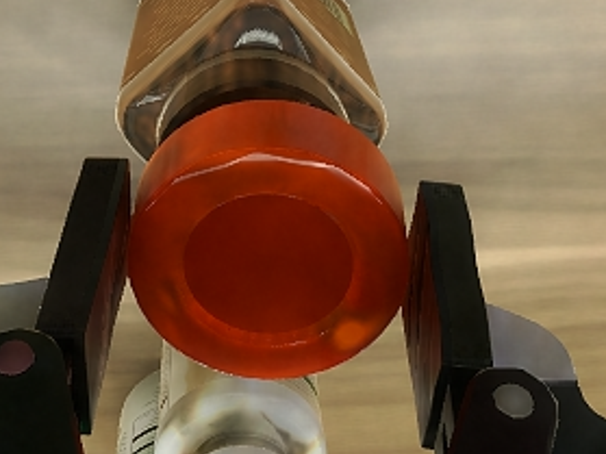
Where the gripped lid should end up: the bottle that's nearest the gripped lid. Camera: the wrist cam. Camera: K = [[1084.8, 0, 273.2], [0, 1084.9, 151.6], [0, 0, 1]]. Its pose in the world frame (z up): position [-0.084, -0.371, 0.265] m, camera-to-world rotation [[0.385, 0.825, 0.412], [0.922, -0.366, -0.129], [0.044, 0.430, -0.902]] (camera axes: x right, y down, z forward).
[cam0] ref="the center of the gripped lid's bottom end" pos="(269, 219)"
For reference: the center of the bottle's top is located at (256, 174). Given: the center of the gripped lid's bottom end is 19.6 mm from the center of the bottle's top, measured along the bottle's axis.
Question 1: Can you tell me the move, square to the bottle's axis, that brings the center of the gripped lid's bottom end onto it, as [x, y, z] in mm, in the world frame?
[0.8, -2.1, 0.0]
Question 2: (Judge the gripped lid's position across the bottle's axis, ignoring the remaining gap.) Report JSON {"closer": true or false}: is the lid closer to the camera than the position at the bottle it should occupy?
{"closer": true}
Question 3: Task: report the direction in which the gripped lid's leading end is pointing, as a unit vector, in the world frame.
[-0.04, 0.07, -1.00]
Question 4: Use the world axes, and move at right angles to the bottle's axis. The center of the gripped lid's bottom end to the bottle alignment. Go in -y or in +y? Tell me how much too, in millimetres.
2 mm -y
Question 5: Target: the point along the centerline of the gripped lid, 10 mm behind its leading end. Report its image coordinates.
(268, 253)
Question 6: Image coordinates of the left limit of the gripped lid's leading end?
(135, 225)
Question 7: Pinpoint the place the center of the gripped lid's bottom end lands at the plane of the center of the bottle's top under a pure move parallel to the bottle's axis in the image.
(265, 167)
